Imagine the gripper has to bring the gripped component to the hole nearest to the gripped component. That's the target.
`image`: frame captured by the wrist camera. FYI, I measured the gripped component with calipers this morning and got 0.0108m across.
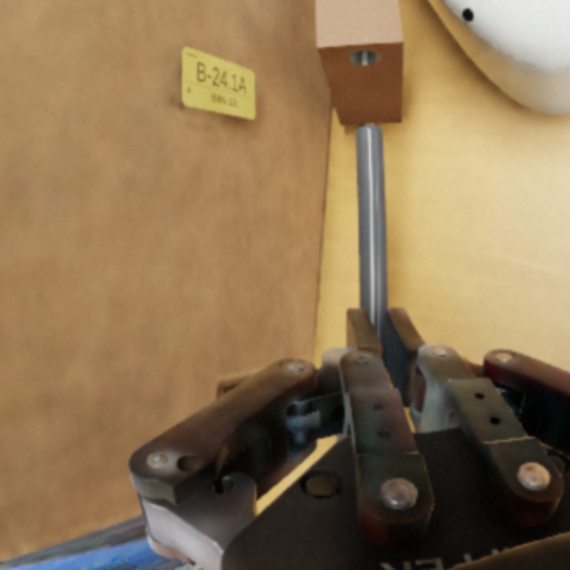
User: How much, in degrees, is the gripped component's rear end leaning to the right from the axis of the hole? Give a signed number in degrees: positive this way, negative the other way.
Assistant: 0
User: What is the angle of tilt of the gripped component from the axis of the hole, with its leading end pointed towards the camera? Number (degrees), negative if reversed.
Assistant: 2
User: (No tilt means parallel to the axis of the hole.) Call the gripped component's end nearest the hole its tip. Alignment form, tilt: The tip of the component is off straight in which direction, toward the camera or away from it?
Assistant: The tip is off straight by 2° toward the camera.
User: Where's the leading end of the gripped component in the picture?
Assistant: (368, 128)
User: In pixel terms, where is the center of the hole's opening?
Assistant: (364, 57)
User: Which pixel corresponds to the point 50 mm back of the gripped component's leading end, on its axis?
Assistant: (373, 252)
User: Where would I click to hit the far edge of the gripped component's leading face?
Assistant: (368, 133)
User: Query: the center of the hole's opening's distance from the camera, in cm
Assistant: 20.2 cm
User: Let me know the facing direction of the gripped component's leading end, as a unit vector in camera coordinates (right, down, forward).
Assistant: [-0.01, -1.00, 0.09]
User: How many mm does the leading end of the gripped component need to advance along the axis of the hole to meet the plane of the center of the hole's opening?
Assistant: 33.5 mm
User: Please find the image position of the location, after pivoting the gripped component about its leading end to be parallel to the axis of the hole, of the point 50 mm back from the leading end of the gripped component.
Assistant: (373, 252)
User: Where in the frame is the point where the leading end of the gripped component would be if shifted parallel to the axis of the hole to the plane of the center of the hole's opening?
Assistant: (364, 58)
